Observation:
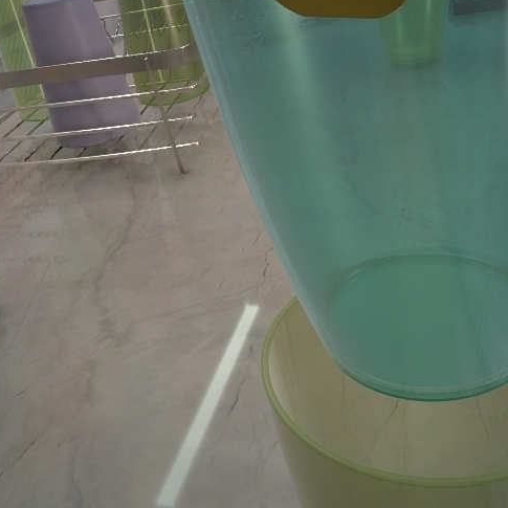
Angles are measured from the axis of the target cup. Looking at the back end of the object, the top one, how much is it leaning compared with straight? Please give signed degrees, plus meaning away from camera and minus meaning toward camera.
-2°
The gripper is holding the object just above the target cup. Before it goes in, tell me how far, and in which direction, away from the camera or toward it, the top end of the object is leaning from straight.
2 degrees, toward the camera
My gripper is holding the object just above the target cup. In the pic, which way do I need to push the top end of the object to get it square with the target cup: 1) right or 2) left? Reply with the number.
1
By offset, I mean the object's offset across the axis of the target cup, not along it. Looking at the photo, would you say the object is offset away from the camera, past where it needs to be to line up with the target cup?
Yes
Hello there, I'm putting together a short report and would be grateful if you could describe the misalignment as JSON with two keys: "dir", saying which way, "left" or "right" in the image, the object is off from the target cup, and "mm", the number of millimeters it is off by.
{"dir": "right", "mm": 2}
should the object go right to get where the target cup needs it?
no
